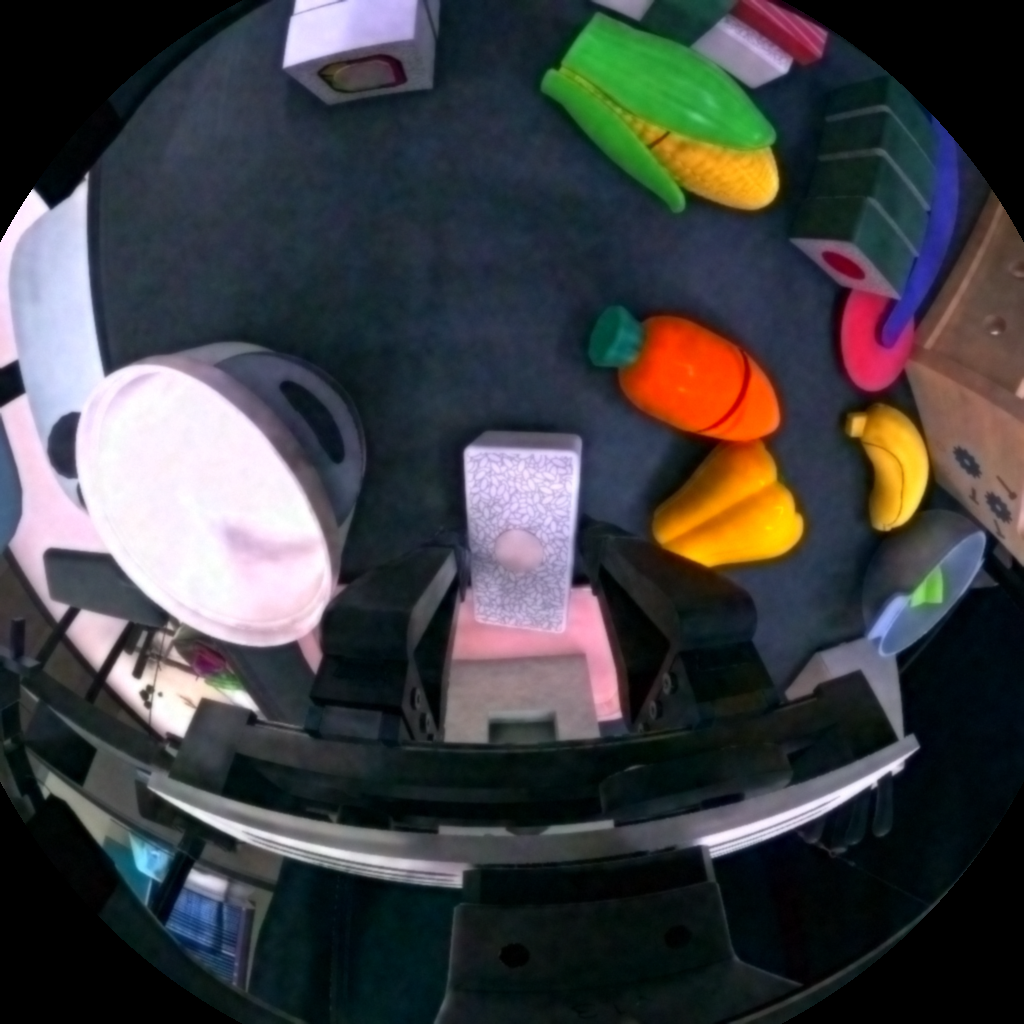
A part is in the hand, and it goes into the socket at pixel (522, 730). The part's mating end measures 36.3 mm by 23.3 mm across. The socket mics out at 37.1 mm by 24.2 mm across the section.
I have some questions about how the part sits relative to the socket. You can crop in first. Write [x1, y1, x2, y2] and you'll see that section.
[330, 380, 780, 830]
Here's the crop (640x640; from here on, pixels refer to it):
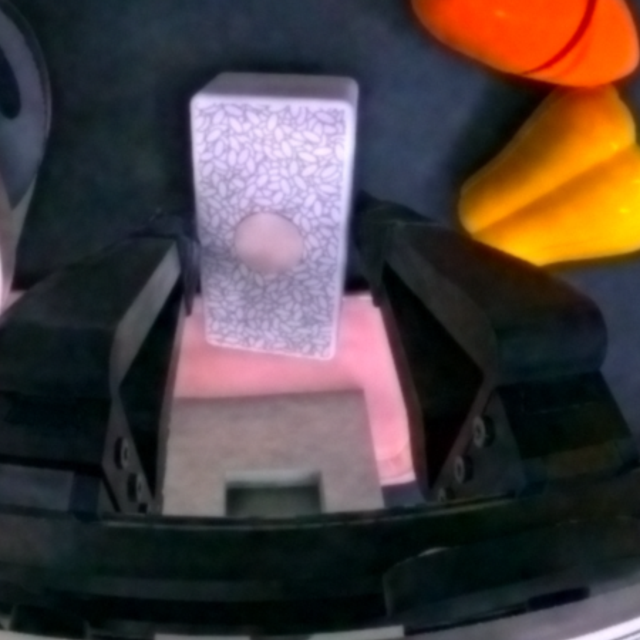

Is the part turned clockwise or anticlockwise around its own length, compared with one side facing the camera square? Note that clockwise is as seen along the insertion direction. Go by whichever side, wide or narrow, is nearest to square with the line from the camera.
clockwise

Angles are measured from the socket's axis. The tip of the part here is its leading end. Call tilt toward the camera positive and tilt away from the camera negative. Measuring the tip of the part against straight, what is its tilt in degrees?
+10°

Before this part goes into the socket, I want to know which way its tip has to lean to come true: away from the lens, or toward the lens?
Away from the lens

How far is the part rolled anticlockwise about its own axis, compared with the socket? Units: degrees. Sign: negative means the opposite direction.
-13

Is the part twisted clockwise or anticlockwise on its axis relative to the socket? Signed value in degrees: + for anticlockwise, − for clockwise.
-13

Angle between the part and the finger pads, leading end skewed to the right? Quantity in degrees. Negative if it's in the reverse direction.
1

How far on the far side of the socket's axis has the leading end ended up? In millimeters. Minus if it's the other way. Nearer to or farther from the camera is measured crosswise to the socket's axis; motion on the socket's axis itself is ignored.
18.6

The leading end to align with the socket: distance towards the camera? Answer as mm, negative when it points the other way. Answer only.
18.6

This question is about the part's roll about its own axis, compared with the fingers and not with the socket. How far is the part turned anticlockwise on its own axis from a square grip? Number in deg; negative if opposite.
-13
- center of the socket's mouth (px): x=274, y=497
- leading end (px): x=276, y=329
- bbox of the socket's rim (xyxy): [223, 467, 327, 528]
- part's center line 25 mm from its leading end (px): x=276, y=255
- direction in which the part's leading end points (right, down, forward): [0.02, 0.91, 0.42]
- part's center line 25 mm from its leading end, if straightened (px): x=277, y=265
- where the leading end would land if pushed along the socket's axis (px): x=274, y=455
